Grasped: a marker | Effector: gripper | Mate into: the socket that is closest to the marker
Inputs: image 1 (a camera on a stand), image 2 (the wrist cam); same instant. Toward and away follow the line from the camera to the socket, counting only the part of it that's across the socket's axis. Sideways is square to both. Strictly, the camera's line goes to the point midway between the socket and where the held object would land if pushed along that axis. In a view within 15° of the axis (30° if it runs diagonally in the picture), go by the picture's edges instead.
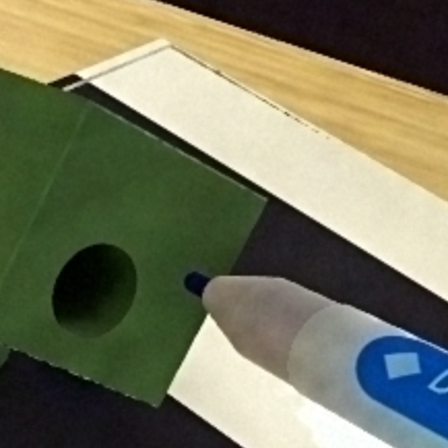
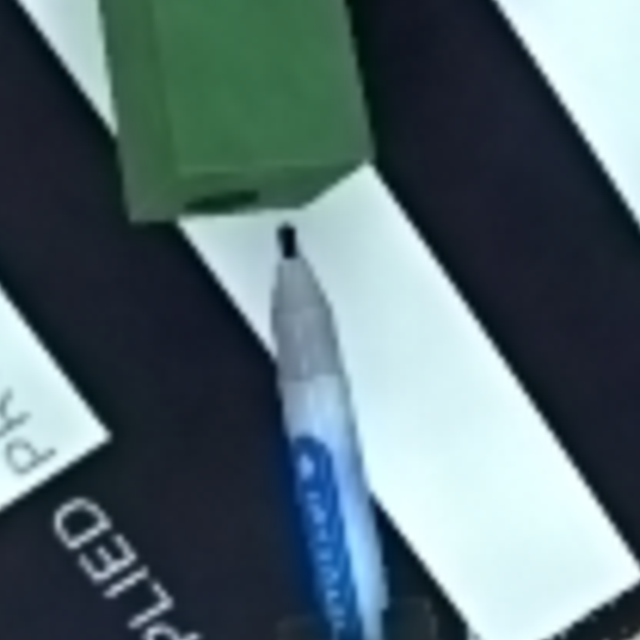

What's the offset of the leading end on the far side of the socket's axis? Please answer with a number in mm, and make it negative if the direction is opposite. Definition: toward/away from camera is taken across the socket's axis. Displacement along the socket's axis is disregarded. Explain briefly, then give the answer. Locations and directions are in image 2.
Image 2: leading end at (284, 224), socket at (222, 201)
Image 1: leading end at (189, 279), socket at (95, 291)
Let g be the gap along the axis, d the offset away from image 2's camera, and s the offset to the right in image 2
s ≈ 8.2 mm
In image 2 it looks 4.5 mm out along the axis: 0.98 g + 0.21 d = 4.5
In image 1 it looks -6.2 mm across the axis (down is positive): 0.9 d - 0.43 s = -6.2
Solving: g = 5.2 mm, d = -3.0 mm
Answer: -3.0

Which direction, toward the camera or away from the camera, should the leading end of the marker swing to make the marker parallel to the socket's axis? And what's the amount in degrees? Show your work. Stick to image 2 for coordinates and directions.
If it were straight, the marker would be seen about 79° from end-on
It's seen about 80° from end-on
Its rear end leans 80 - 79 = 1° away from the camera, so its leading end points toward the camera
Answer: 1 degree away

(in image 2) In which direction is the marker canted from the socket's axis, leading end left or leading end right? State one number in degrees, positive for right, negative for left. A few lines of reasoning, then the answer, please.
Leading end at (284, 224)
50 mm back along its center line: (350, 576)
If it were straight, that would be at (345, 577)
The difference has a component of 4.5 px right
At about 7.28 px/mm, that's 4.5 / 7.28 = 0.6 mm
Its rear end leans asin(0.6 / 50) = 1° that way, so its leading end points left
Answer: -1
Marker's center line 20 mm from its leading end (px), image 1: (313, 343)
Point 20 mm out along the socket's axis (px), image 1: (203, 354)
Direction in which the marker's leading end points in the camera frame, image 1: [-0.42, -0.37, 0.83]
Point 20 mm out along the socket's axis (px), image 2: (245, 338)
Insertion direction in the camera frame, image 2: [-0.17, -0.97, 0.17]
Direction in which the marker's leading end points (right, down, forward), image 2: [-0.18, -0.97, 0.16]
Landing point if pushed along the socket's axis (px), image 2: (278, 187)
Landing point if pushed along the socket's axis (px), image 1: (161, 265)

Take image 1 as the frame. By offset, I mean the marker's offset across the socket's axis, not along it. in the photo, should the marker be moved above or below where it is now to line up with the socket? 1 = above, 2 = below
2

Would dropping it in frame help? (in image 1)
Yes
